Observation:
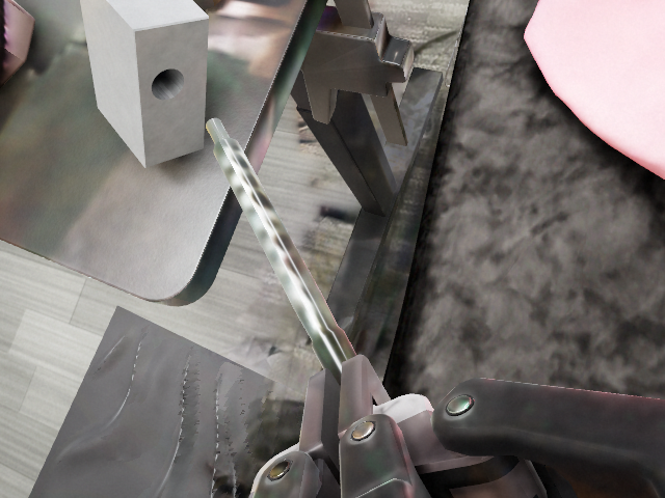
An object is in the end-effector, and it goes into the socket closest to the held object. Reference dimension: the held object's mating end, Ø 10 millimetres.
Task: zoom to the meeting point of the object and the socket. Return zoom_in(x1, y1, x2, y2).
zoom_in(110, 40, 300, 230)
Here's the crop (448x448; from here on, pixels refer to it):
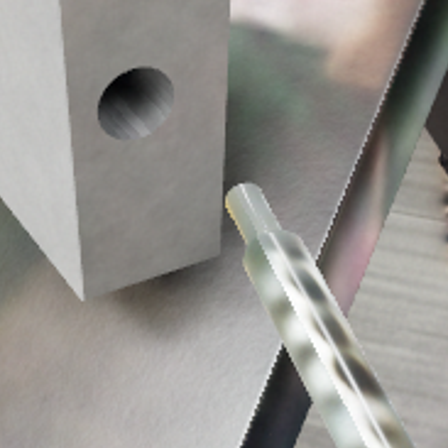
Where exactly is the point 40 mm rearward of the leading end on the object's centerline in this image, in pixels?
[342, 384]
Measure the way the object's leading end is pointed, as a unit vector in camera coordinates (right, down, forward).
[-0.46, -0.79, 0.39]
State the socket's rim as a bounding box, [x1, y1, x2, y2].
[97, 67, 174, 140]
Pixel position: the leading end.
[242, 197]
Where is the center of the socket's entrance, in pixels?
[136, 104]
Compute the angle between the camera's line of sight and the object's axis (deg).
48°
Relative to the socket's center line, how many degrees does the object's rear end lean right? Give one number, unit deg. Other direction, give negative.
-11
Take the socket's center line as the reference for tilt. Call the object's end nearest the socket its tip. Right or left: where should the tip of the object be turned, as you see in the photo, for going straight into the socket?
left
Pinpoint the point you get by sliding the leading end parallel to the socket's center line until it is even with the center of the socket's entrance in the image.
[151, 96]
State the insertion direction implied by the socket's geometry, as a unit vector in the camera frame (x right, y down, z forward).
[-0.63, -0.69, 0.34]
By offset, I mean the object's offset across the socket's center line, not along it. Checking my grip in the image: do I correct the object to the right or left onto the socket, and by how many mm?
Left, 2.9 mm
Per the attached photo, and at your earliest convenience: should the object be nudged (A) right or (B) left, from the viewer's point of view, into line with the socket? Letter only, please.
B
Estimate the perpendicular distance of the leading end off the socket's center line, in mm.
3.0 mm
